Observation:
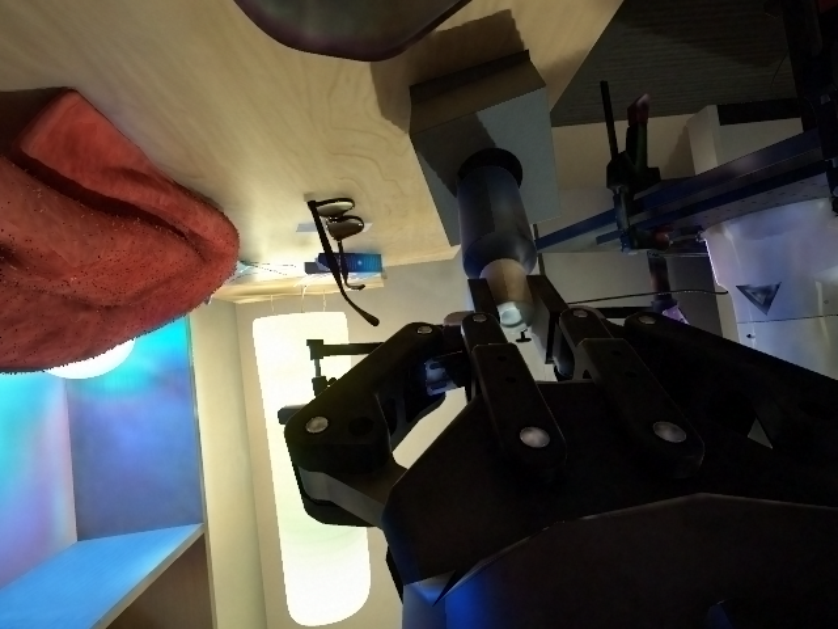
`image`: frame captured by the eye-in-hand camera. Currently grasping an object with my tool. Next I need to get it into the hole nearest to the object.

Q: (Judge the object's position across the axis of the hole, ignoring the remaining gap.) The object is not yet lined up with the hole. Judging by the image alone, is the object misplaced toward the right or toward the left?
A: Toward the left
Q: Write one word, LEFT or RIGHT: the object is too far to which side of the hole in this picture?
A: LEFT
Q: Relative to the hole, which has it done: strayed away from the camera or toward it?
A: away
